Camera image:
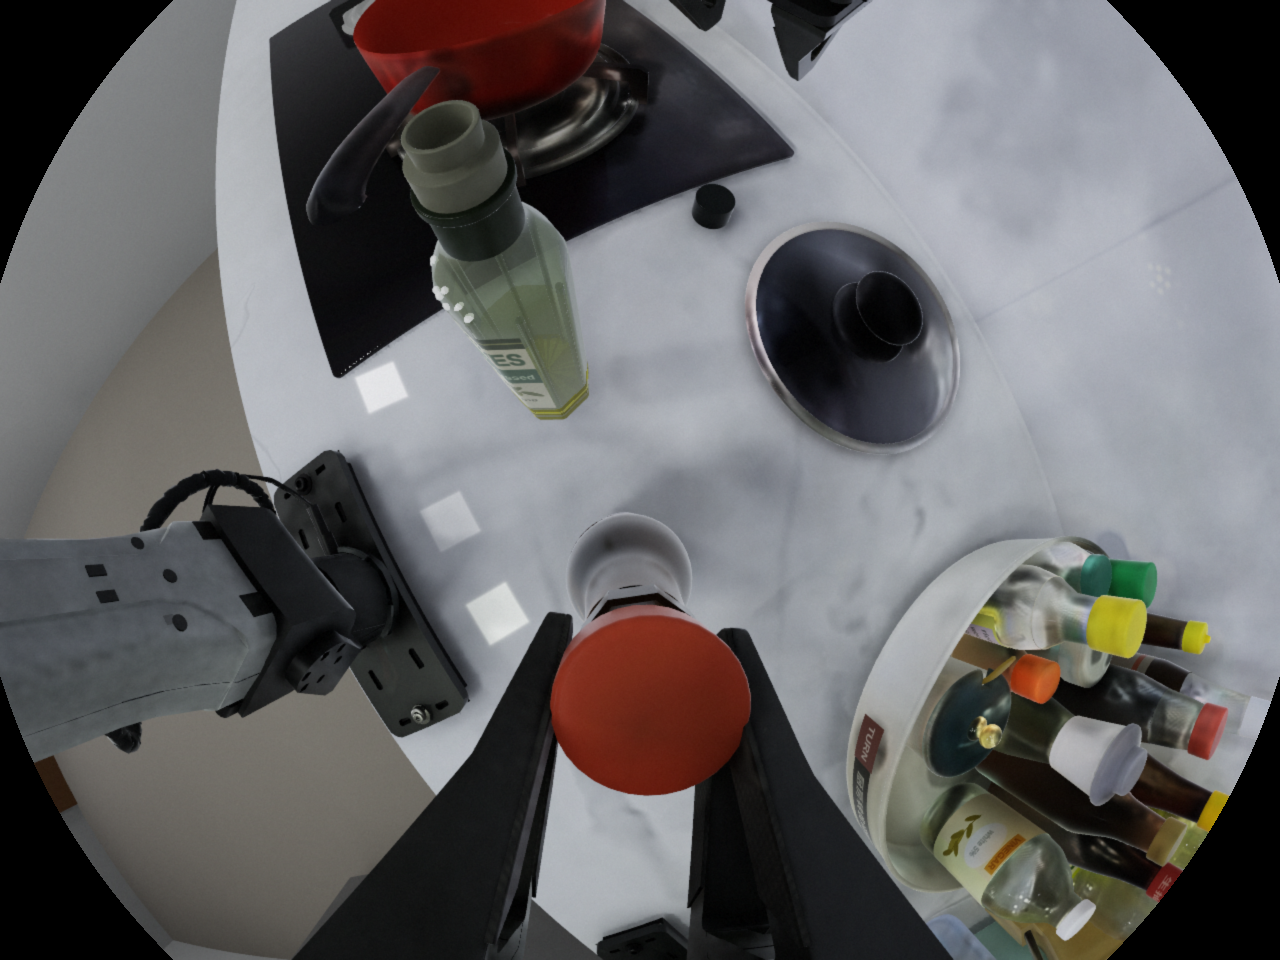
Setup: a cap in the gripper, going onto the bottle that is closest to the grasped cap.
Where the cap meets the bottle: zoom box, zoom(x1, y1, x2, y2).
zoom(490, 550, 800, 860)
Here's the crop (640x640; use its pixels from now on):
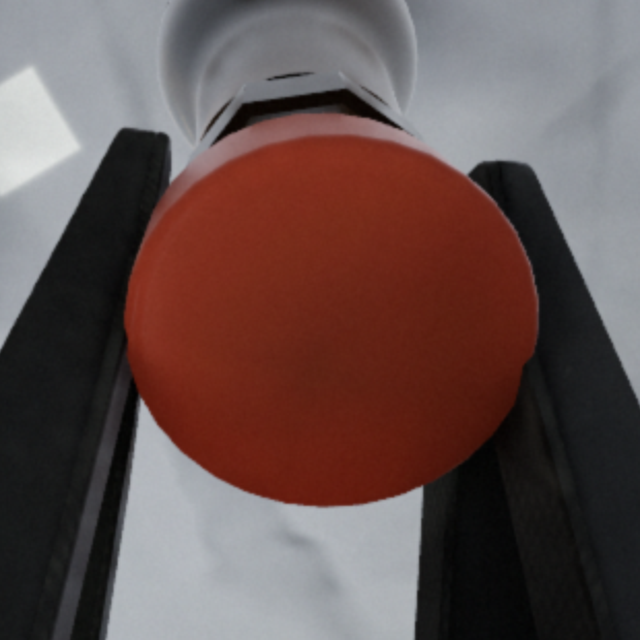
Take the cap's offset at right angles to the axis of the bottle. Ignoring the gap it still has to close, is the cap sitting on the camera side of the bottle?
No
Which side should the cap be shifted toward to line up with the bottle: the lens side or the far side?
the lens side
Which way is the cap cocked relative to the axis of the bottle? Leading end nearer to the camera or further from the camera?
Further
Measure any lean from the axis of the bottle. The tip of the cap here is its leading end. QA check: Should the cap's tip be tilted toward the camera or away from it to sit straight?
The tip should be tilted 3° toward the camera.
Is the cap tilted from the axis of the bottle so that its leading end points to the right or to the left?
Left
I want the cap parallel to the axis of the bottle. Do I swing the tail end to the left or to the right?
Left
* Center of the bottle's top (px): (312, 213)
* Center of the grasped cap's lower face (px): (319, 281)
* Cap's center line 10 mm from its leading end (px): (333, 322)
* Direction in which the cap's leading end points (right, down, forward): [-0.09, 0.12, 0.99]
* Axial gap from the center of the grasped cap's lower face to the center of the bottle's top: 11 mm
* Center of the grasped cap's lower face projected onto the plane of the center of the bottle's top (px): (312, 239)
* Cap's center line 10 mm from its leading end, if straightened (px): (327, 329)
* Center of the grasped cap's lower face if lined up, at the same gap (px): (319, 252)
